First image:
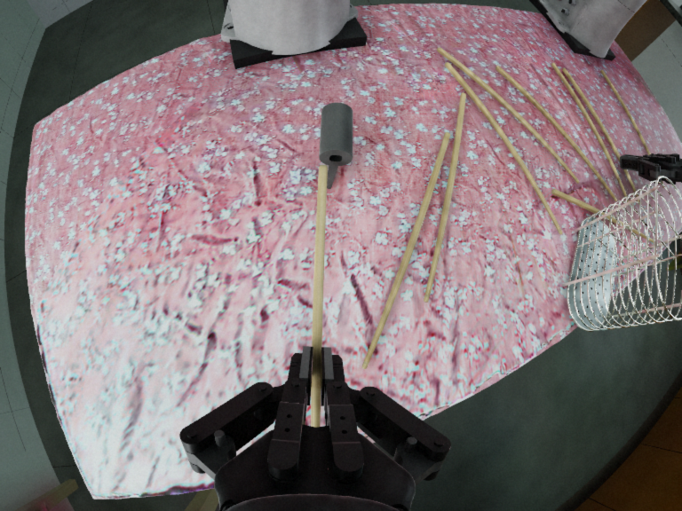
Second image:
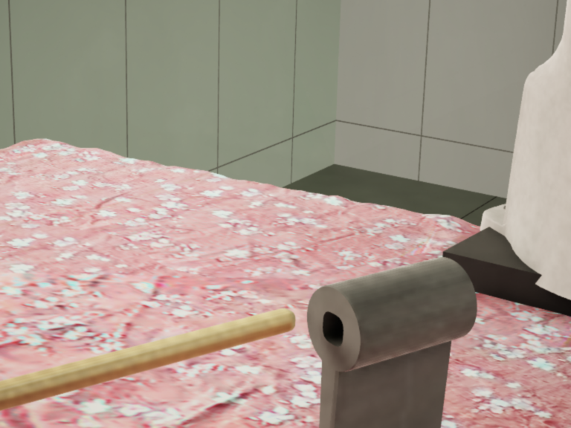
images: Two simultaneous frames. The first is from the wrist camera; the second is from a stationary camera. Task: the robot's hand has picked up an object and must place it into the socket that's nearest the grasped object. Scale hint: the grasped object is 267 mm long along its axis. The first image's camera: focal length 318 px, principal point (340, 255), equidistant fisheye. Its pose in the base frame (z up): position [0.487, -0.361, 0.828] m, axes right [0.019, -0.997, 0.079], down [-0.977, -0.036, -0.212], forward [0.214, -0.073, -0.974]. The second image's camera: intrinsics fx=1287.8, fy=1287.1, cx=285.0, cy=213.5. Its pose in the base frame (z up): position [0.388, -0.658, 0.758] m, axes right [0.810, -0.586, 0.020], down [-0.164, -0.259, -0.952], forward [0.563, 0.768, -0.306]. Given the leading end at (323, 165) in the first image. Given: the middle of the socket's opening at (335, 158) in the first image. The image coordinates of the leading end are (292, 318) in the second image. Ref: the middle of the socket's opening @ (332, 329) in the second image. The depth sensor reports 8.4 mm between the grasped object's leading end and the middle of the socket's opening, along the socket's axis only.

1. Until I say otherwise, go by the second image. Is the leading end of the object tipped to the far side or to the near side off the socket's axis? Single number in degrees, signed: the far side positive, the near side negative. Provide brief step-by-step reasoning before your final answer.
If it were straight, the object would be seen about 56° from end-on
It's seen about 57° from end-on
Its back end leans 57 - 56 = 1° to the far side, so its leading end points to the near side
Answer: -1

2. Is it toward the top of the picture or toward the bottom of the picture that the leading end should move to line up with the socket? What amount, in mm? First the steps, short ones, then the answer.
Leading end at (292, 318), socket at (332, 329)
Gap along the axis ≈ 8.4 mm
Pushed straight in, it lands at (314, 312)
Its miss has a component of 20.9 px toward the top of the picture
Scale that way ≈ 3.24 px/mm
Offset = 20.9 / 3.24 = 6.5 mm
Answer: 6.5 mm down

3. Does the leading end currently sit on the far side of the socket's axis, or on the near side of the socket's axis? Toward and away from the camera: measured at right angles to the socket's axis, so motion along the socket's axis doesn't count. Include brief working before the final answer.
The second image: leading end at (292, 318), socket at (332, 329)
The first image: leading end at (323, 165), socket at (335, 158)
Let g be the gap along the axis, d the offset away from the second image's camera, and s the offset downward in the second image
s ≈ -6.5 mm
In the second image it looks 11.2 mm out along the axis: 0.82 g + 0.58 d + 0.01 s = 11.2
In the first image it looks -9.6 mm across the axis (right is positive): -0.91 d + 0.42 s = -9.6
Solving: g = 8.4 mm, d = 7.5 mm
Answer: far side

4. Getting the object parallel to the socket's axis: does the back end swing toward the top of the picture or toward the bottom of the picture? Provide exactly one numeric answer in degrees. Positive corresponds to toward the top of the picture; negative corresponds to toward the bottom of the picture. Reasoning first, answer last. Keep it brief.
Leading end at (292, 318)
50 mm back along its center line: (151, 355)
If it were straight, that would be at (151, 354)
The difference has a component of 0.7 px toward the bottom of the picture
At about 3.5 px/mm, that's 0.7 / 3.5 = 0.2 mm
Its back end leans asin(0.2 / 50) = 0° that way
Answer: 0
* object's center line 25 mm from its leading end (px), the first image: (321, 194)
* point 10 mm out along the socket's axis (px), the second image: (306, 336)
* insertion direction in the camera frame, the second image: [0.81, -0.16, 0.56]
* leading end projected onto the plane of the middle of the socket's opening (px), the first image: (323, 156)

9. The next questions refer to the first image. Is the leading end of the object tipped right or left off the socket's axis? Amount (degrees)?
0°
